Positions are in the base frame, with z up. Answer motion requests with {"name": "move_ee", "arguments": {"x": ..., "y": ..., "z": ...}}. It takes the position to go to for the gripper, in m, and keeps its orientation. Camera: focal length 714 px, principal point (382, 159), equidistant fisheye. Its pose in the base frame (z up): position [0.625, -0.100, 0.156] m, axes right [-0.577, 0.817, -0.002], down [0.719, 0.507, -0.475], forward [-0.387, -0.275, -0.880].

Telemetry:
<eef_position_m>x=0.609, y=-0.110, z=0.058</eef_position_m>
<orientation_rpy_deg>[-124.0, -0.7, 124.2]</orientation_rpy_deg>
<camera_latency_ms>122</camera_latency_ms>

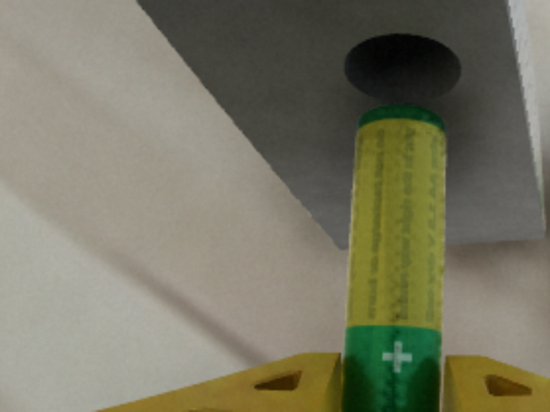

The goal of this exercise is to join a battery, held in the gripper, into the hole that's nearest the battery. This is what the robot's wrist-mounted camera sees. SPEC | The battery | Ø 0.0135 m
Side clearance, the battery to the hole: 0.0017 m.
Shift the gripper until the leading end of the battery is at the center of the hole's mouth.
{"name": "move_ee", "arguments": {"x": 0.607, "y": -0.111, "z": 0.067}}
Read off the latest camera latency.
122 ms
